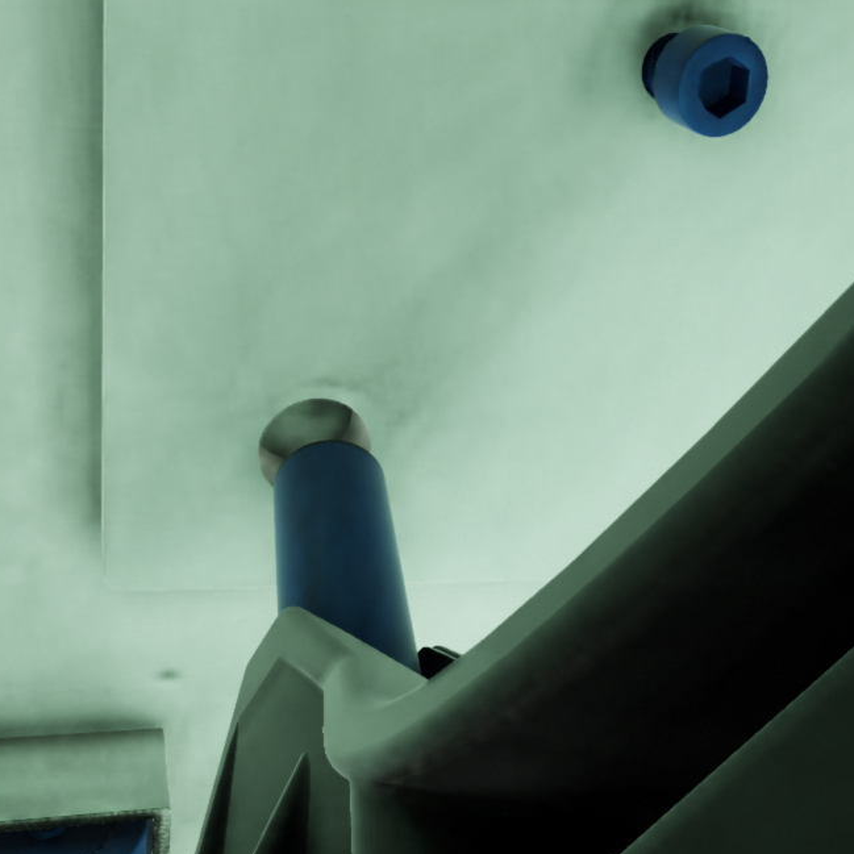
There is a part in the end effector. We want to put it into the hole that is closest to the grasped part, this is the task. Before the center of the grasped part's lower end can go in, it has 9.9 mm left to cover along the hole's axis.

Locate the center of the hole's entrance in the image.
(315, 450)

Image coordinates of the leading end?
(329, 486)

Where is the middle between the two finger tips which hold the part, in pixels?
(341, 653)

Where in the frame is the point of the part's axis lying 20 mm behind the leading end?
(339, 571)

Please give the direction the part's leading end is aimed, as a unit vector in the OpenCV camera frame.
[-0.14, -0.56, 0.82]

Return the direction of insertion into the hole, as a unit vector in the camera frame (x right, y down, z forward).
[-0.27, -0.48, 0.83]

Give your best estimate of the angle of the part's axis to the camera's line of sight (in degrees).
33.4

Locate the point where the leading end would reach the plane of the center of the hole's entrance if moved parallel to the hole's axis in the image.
(317, 454)

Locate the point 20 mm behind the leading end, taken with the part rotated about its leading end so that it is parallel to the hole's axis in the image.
(358, 560)

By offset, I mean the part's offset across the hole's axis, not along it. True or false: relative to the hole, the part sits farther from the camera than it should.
True

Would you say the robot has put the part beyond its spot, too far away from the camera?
Yes

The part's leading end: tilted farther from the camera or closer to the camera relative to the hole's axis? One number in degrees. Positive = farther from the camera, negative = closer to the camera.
-2.0

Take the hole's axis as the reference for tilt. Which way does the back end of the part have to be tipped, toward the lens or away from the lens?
Toward the lens

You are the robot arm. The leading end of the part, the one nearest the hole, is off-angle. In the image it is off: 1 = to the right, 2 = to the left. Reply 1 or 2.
1

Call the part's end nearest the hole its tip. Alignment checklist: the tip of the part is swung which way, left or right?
right

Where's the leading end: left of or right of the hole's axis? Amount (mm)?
0 mm
